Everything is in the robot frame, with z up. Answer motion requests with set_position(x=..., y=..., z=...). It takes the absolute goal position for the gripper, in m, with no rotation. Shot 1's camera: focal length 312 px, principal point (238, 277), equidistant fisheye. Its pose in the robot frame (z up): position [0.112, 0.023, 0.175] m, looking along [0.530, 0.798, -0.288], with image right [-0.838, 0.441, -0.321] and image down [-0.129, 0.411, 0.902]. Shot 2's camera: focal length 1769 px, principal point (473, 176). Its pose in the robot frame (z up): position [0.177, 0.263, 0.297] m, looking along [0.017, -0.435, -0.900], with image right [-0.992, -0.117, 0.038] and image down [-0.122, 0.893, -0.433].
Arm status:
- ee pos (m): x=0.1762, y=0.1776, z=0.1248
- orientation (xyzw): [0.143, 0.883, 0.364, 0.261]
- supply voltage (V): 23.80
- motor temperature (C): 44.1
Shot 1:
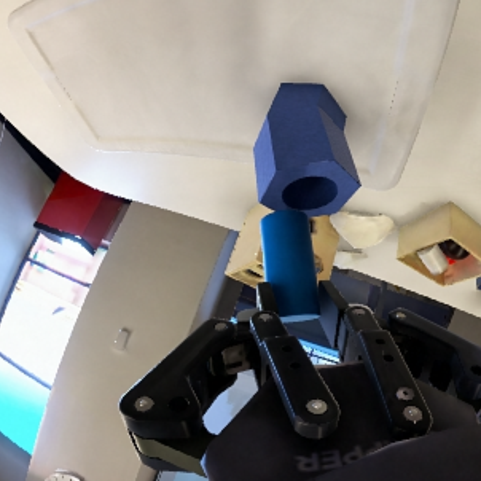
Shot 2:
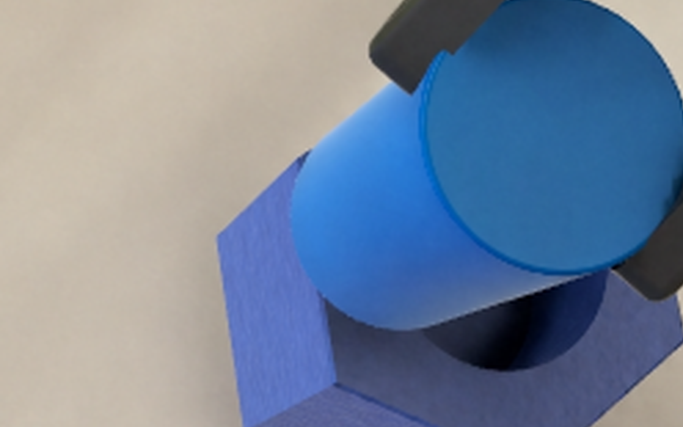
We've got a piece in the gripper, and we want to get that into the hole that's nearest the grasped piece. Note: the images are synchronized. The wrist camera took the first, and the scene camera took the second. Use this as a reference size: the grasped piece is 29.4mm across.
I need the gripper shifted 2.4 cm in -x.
set_position(x=0.1522, y=0.1776, z=0.1248)
